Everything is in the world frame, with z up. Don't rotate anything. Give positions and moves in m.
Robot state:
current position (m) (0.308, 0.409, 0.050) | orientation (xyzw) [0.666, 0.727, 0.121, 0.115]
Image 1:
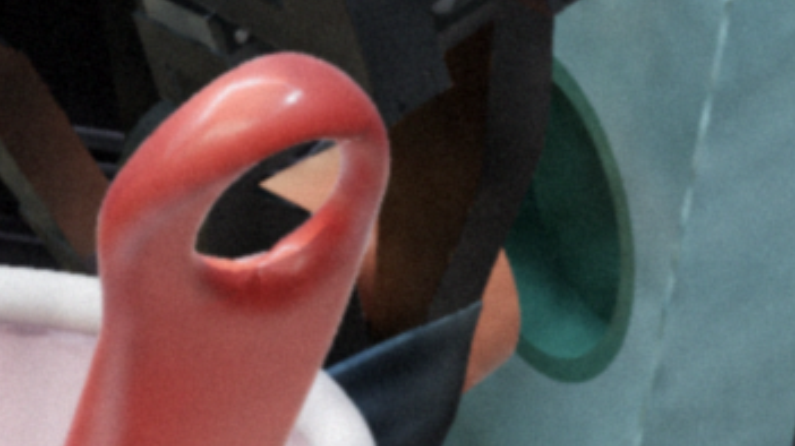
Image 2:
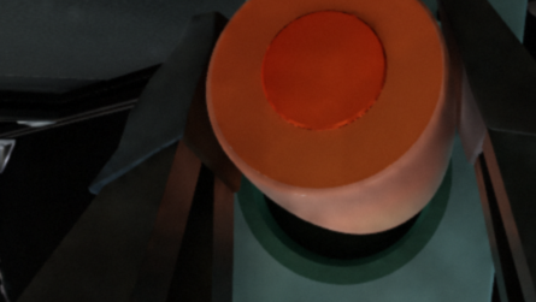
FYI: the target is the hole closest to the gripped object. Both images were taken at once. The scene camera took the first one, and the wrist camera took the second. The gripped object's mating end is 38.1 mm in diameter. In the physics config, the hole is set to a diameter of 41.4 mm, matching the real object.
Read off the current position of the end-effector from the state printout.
(0.308, 0.409, 0.050)
